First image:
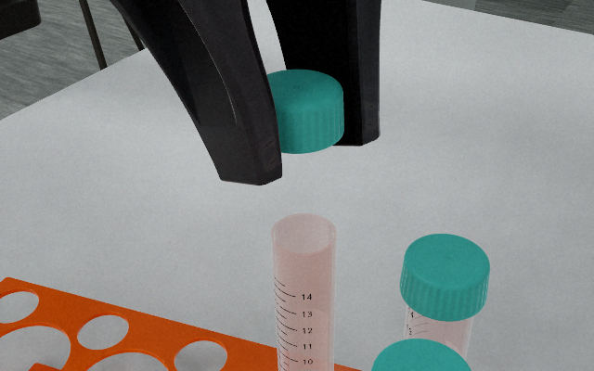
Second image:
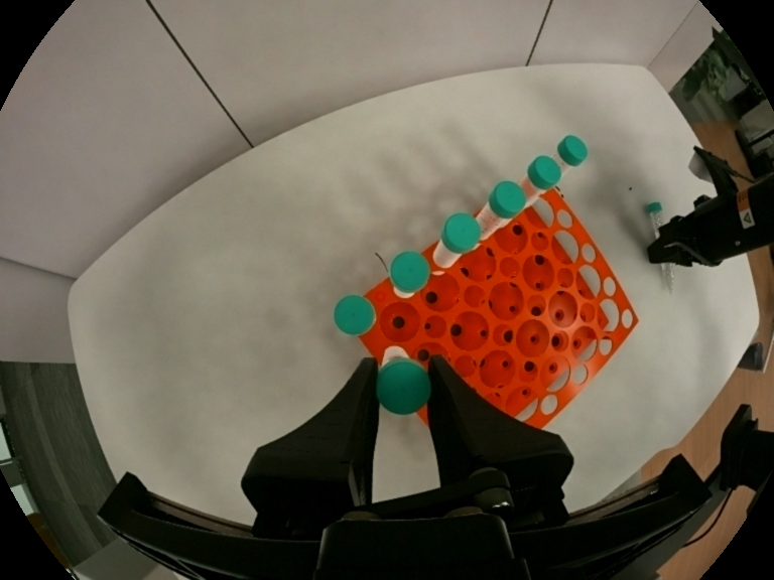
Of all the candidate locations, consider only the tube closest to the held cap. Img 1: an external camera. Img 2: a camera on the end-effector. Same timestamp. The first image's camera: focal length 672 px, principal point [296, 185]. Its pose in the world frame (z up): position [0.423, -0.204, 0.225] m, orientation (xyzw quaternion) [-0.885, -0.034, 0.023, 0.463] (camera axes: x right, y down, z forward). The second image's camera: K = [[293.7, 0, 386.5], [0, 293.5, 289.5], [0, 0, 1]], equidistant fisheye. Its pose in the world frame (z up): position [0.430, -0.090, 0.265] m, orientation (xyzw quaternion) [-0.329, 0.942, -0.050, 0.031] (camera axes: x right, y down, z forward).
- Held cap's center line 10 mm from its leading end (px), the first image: [296, 89]
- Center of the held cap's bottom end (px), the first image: [296, 129]
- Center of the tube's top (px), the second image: [397, 371]
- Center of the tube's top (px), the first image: [303, 233]

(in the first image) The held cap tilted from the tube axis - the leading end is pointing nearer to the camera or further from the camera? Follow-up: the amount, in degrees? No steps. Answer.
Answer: Nearer, 0.4°

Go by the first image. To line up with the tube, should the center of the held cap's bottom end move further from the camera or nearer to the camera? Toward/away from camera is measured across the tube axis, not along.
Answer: Further
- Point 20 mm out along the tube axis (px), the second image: [398, 378]
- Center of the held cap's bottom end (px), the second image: [402, 383]
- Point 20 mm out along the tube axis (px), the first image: [303, 166]

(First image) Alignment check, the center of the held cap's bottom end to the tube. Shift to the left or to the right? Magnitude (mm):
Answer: Right, 1.5 mm

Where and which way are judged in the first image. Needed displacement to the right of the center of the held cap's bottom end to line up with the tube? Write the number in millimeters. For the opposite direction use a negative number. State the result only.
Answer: 1.5
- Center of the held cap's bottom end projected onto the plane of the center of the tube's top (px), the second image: [401, 371]
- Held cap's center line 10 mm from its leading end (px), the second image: [403, 389]
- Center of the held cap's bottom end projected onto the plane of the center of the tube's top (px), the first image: [298, 235]

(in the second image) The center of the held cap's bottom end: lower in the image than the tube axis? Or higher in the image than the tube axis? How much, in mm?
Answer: 0.0 mm

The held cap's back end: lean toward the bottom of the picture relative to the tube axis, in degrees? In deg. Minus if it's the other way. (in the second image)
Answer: 0.3
